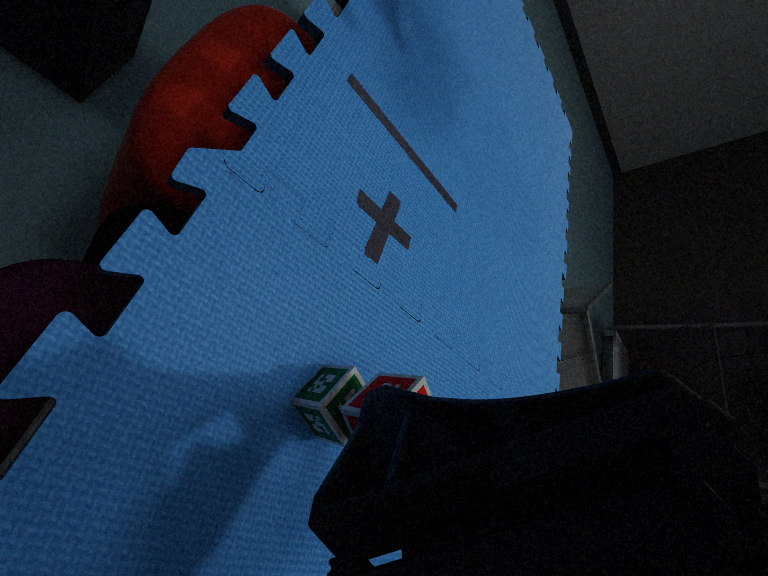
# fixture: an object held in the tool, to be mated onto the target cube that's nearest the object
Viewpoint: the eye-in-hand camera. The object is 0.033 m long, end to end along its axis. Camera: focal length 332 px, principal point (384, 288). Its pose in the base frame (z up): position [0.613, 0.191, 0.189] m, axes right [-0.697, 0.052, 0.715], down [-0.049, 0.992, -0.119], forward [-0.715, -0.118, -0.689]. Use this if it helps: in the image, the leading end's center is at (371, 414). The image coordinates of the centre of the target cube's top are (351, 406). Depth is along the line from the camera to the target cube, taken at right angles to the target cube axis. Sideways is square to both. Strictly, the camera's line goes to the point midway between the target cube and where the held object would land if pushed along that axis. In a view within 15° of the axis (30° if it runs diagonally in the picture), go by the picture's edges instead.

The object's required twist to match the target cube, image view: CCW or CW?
CCW

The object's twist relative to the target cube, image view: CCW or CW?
CW

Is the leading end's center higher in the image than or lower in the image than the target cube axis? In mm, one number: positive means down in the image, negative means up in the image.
2.2

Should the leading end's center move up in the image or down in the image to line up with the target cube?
Up

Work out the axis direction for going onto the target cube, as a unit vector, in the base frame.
[0.00, 0.00, -1.00]

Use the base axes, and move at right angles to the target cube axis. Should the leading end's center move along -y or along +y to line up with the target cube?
-y

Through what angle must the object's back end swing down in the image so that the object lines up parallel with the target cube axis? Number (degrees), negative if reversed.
-0.1

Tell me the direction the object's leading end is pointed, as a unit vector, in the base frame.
[0.01, 0.00, -1.00]

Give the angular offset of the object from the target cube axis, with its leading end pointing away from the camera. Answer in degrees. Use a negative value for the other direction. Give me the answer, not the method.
-0.5

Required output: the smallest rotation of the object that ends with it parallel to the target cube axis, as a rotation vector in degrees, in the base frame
[0, 0, 0]

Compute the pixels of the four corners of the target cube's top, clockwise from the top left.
(355, 365), (379, 405), (347, 449), (318, 407)

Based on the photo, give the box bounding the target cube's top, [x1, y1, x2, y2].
[318, 365, 379, 449]

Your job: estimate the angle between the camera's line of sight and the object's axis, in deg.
45.1°

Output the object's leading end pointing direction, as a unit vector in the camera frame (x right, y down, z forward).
[-0.72, 0.11, 0.68]

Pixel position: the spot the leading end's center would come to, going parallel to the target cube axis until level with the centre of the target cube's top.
(350, 410)
